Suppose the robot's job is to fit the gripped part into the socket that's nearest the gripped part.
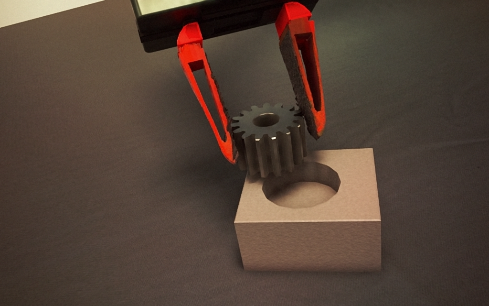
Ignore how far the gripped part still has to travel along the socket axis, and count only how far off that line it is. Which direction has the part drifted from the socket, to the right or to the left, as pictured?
It has drifted to the left.
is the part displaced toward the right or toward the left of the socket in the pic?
toward the left
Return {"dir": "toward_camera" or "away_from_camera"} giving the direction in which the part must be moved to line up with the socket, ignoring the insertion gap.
{"dir": "toward_camera"}
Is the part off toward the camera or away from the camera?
away from the camera
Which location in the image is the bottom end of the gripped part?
[271, 156]
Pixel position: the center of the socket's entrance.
[300, 183]
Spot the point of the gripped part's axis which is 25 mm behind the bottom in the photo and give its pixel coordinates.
[266, 120]
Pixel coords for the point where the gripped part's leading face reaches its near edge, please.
[273, 177]
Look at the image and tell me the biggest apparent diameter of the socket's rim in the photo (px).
79 px
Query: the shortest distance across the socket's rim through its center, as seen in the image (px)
46 px
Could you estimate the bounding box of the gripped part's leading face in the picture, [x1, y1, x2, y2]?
[236, 138, 307, 177]
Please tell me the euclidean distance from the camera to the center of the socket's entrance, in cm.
27.1 cm
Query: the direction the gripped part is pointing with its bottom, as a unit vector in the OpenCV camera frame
[0.15, 0.83, 0.53]
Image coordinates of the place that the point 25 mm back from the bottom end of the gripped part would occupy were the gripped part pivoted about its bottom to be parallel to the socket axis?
[265, 120]
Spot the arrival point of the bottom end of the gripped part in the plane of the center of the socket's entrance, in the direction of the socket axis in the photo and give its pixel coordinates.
[272, 165]
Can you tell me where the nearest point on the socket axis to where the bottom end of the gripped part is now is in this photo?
[299, 174]
